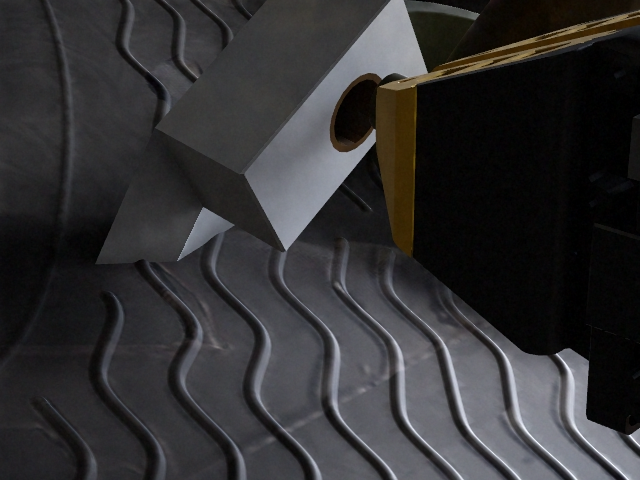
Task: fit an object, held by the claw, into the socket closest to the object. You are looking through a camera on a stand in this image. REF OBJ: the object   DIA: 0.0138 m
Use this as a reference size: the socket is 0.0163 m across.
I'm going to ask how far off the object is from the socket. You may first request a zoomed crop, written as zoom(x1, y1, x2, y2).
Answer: zoom(270, 10, 450, 190)
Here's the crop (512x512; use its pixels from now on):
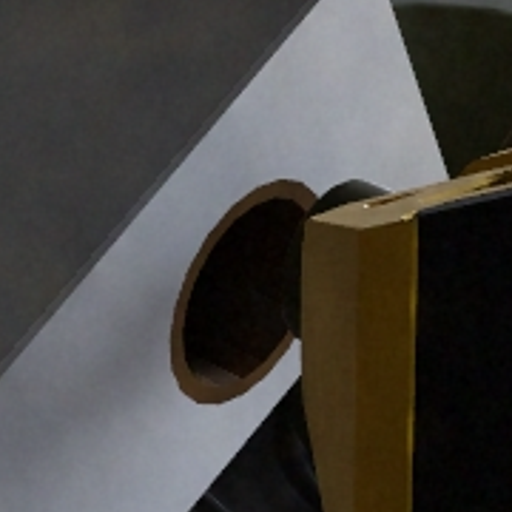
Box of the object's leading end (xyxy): [277, 176, 387, 344]
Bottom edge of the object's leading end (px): (299, 342)
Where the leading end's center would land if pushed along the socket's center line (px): (280, 236)
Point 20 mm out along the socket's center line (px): (445, 390)

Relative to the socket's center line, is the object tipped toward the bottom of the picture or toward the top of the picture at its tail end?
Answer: Up

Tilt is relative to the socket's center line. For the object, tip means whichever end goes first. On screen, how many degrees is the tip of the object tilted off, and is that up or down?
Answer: 4°, down
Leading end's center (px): (332, 261)

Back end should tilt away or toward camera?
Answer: away
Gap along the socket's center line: 5.4 mm
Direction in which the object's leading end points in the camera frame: [-0.75, -0.34, 0.56]
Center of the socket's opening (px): (249, 293)
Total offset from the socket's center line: 5.2 mm
